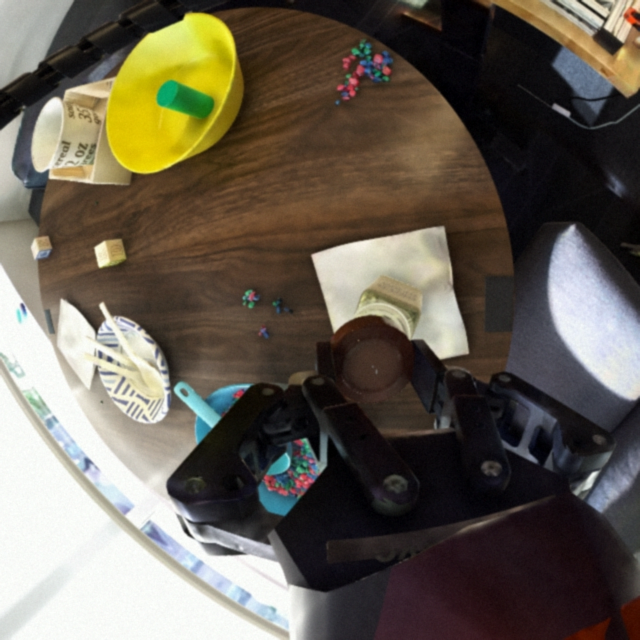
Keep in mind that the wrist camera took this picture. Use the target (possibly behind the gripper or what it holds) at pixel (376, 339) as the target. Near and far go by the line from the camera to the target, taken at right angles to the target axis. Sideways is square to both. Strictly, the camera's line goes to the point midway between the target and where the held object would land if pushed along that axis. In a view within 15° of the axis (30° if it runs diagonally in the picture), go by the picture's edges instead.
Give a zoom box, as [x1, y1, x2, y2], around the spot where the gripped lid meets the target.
[280, 280, 430, 430]
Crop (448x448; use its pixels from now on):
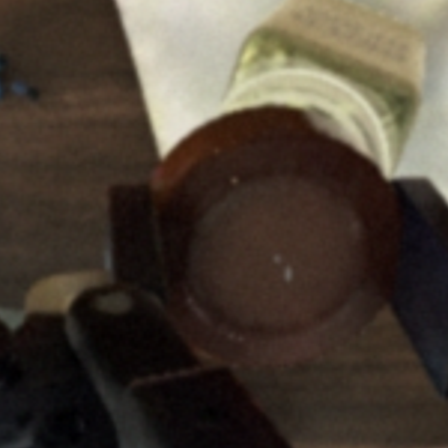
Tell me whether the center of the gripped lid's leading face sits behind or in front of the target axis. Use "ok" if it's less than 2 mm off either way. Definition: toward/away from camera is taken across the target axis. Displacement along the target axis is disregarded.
ok
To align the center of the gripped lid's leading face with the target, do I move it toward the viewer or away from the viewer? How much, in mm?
0 mm
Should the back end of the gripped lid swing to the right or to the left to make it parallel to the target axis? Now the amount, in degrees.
Left, 19°
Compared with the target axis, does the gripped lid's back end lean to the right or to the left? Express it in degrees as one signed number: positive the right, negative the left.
19
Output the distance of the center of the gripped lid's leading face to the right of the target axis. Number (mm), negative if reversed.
0
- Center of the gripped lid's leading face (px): (265, 226)
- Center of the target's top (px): (288, 178)
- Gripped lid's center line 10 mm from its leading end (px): (275, 252)
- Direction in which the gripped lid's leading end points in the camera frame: [-0.02, -0.33, 0.94]
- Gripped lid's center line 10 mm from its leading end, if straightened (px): (255, 248)
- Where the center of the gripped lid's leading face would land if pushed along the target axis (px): (288, 179)
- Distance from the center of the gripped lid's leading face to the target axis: 0 mm
